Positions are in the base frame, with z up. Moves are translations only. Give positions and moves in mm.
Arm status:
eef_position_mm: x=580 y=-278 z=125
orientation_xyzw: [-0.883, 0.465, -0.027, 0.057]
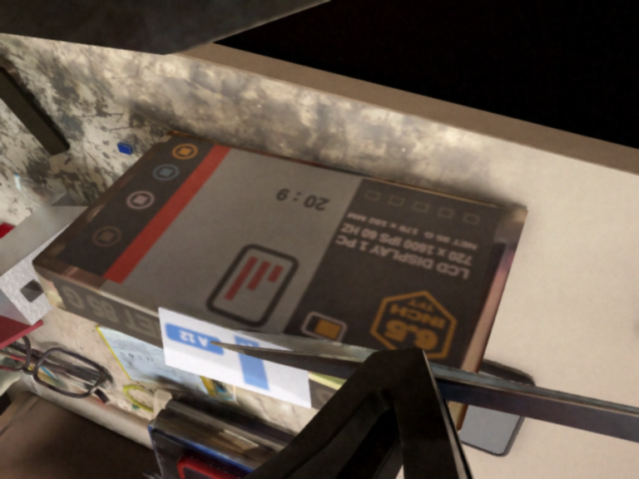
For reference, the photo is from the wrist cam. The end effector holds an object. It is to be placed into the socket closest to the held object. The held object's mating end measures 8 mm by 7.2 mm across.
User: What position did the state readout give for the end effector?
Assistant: x=580 y=-278 z=125
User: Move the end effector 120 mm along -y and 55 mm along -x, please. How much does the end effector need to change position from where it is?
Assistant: x=-55 y=-120 z=0
